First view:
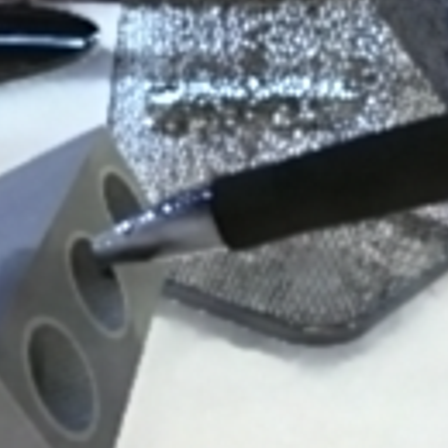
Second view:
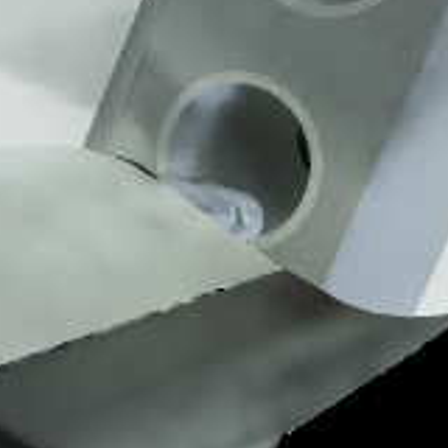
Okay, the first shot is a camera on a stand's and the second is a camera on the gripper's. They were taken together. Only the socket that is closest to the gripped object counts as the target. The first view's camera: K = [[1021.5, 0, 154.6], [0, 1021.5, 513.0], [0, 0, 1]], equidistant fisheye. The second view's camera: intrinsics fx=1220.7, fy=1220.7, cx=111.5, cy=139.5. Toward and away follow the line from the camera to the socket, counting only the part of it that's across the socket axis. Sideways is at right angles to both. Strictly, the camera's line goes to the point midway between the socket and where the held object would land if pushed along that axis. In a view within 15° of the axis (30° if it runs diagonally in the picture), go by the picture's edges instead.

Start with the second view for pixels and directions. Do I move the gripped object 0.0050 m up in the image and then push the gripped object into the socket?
Not yet. Tilt the gripped object's rear end 5 deg down in the image and 5 deg toward the camera, pivoting on its leading end. Then make that move, and guide it straight in.
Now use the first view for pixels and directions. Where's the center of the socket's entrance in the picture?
(98, 284)
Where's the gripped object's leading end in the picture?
(98, 252)
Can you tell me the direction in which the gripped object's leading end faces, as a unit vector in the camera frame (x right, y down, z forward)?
[-0.91, 0.17, 0.38]
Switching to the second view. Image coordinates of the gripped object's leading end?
(242, 216)
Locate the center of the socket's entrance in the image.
(236, 161)
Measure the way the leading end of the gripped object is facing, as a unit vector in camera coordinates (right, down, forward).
[0.59, 0.00, 0.81]
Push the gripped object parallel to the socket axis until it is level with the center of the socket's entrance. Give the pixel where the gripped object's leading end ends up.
(246, 215)
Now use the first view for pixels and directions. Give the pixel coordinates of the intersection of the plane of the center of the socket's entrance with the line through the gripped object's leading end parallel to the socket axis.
(94, 254)
